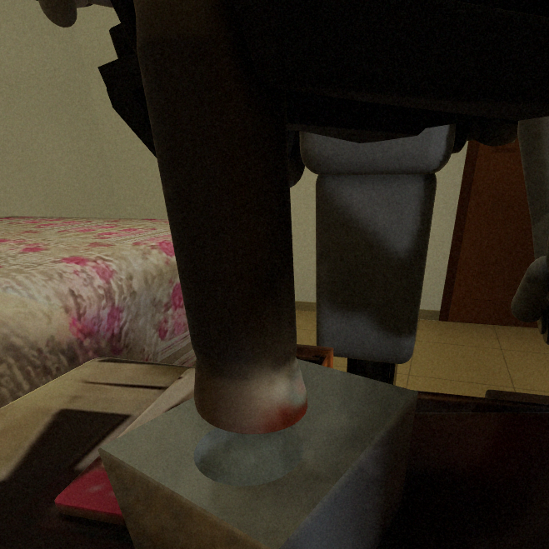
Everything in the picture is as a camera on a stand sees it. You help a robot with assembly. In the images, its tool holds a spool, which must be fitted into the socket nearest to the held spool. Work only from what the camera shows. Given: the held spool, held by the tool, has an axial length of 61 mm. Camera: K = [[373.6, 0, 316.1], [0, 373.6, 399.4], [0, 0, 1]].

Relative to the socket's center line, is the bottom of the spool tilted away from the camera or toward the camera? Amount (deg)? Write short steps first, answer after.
Bottom at (254, 405)
50 mm back along its center line: (220, 45)
If it were straight, that would be at (217, 45)
The difference has a component of 0.1 px away from the camera
At about 2.57 px/mm, that's 0.1 / 2.57 = 0.0 mm
Its rear end leans asin(0.0 / 50) = 0° that way
Answer: 0°
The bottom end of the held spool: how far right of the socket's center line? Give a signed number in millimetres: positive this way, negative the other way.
1.9
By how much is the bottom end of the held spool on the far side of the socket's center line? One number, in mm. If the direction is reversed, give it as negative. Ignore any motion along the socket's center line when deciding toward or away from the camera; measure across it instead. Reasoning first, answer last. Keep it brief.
Bottom at (254, 405), socket at (249, 448)
Gap along the axis ≈ 13.9 mm
Pushed straight in, it lands at (260, 463)
Its miss has a component of 16.0 px toward the camera
Scale that way ≈ 2.96 px/mm
Offset = 16.0 / 2.96 = 5.4 mm
Answer: -5.4
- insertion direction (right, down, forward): [0.00, 0.86, 0.51]
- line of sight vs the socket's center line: 53°
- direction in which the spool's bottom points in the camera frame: [0.00, 0.86, 0.50]
